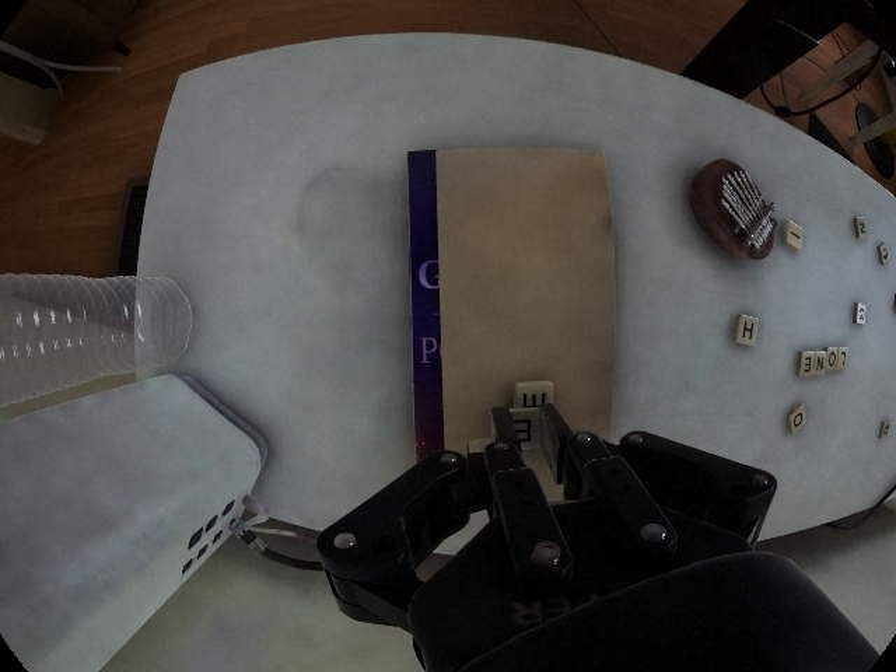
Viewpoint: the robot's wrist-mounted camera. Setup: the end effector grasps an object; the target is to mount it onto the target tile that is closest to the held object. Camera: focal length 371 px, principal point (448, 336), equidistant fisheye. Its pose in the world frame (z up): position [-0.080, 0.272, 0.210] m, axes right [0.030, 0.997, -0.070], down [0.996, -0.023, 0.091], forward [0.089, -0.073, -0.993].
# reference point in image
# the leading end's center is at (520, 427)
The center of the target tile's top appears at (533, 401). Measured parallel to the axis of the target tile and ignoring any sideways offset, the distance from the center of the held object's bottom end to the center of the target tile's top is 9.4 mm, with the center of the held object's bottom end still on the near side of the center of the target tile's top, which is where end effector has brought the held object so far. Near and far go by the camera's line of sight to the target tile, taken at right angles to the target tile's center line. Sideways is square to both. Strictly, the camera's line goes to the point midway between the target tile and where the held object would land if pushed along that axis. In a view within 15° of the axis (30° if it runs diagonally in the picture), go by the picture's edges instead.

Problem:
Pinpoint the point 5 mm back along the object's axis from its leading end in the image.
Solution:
(522, 430)
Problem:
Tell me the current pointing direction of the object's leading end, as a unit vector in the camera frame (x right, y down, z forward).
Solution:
[0.01, -0.08, 1.00]
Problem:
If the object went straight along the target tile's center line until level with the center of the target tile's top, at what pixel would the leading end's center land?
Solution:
(518, 421)
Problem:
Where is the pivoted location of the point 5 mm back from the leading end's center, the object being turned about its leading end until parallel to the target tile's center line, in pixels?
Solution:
(521, 430)
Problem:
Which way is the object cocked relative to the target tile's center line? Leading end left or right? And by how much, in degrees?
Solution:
Hard to tell from this view: somewhere between 22° left and 6° right. A closer look or another angle would help.
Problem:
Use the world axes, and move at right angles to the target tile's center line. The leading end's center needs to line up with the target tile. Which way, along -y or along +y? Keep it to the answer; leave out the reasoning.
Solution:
+y
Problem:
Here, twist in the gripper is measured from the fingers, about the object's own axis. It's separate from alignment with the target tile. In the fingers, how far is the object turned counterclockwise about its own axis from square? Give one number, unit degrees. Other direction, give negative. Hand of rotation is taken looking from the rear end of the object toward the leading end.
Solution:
-2
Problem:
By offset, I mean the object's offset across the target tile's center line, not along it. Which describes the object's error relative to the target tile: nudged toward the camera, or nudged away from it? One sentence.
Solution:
It's nudged away from the camera.
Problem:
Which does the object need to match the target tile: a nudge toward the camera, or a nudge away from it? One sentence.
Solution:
It needs a nudge toward the camera.
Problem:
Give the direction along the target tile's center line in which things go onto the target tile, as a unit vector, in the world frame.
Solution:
[0.00, 0.00, -1.00]
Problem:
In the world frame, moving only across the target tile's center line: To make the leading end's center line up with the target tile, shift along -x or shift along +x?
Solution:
-x
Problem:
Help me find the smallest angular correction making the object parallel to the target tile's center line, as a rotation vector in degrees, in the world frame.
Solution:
[3, 1, 0]
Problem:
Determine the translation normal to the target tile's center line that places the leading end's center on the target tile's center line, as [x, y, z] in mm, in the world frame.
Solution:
[-9.7, 7.7, 0.0]
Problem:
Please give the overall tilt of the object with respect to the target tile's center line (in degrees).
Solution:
3°
